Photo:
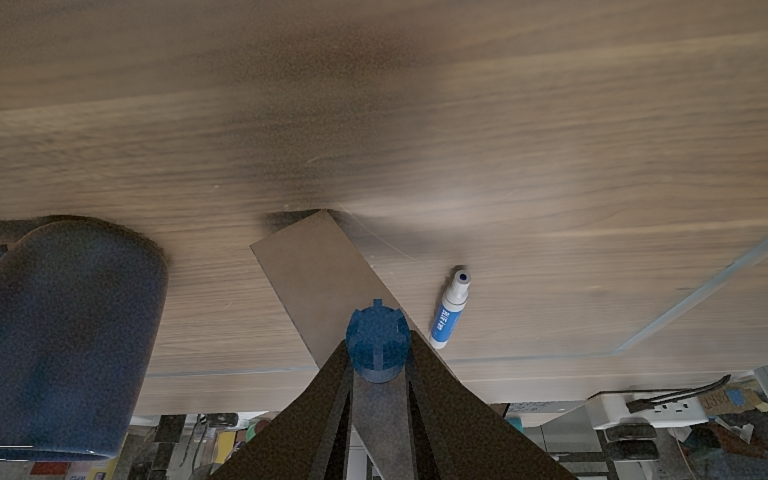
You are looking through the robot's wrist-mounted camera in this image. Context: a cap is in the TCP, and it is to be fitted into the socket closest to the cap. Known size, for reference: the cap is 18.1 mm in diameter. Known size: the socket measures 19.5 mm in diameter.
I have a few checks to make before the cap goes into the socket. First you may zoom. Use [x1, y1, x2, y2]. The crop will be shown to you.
[310, 290, 500, 480]
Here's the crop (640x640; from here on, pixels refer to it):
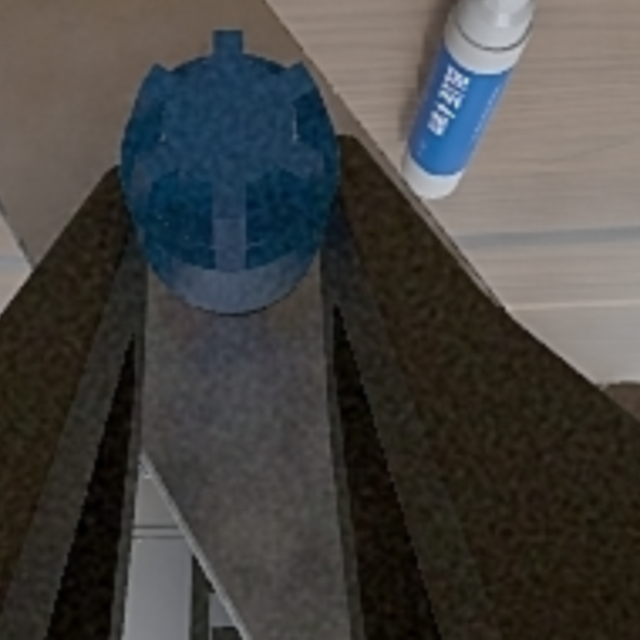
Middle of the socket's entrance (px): (232, 227)
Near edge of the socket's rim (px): (232, 316)
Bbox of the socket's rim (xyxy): [149, 146, 316, 315]
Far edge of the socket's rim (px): (233, 146)
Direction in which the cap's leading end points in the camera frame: [-0.01, 0.53, 0.85]
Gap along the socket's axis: 24.4 mm
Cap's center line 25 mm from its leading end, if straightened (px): (231, 117)
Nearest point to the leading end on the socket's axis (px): (233, 153)
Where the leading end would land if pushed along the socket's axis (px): (231, 282)
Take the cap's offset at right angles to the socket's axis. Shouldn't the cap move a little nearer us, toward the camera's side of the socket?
No
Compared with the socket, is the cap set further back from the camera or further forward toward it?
Further forward
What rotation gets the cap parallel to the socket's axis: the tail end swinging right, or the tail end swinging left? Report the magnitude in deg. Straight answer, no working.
Right, 0.3°
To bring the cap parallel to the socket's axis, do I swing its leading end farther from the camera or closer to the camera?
Closer
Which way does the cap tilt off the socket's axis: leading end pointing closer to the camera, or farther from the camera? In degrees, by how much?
Farther, 3.2°
